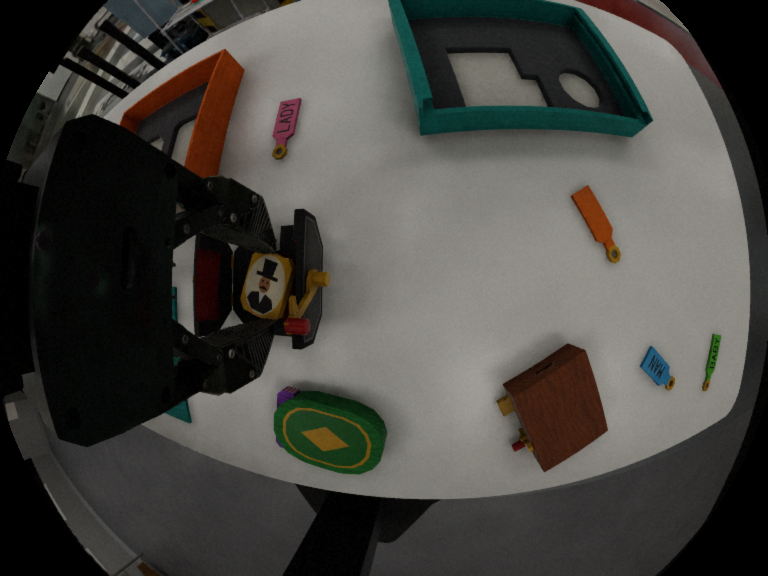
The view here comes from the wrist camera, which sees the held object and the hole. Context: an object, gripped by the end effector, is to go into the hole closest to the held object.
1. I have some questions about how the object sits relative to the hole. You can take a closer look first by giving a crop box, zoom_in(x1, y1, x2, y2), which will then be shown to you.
zoom_in(220, 230, 330, 340)
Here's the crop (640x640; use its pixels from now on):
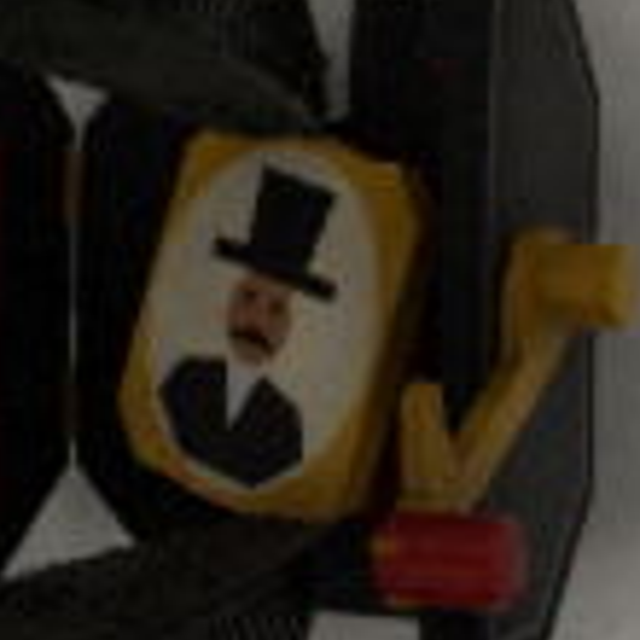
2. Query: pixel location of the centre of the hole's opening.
(287, 324)
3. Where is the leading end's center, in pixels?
(287, 321)
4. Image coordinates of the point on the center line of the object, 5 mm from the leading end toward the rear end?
(266, 320)
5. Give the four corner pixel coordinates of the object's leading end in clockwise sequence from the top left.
(233, 103), (463, 188), (353, 549), (135, 441)
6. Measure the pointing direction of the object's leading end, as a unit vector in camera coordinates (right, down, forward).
[0.17, 0.01, 0.99]
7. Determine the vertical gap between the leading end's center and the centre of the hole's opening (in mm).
3.5 mm
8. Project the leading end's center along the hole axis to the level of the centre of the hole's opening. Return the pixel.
(301, 321)
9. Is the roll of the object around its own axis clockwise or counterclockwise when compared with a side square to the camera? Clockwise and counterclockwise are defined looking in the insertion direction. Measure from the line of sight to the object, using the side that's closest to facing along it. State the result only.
clockwise
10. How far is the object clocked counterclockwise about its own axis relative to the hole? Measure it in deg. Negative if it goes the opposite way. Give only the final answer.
-19.3
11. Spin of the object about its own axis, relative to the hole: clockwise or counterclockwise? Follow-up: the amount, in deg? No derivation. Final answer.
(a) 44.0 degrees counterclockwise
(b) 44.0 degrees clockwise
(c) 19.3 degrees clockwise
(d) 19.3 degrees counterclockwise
c
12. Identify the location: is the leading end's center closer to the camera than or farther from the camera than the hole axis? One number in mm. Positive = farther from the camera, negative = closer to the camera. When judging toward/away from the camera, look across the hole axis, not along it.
-2.2
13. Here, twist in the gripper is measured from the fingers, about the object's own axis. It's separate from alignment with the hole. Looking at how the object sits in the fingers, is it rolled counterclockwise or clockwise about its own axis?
clockwise
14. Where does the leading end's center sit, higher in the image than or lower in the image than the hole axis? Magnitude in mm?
higher, 0.4 mm
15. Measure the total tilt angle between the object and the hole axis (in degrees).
1.1 degrees
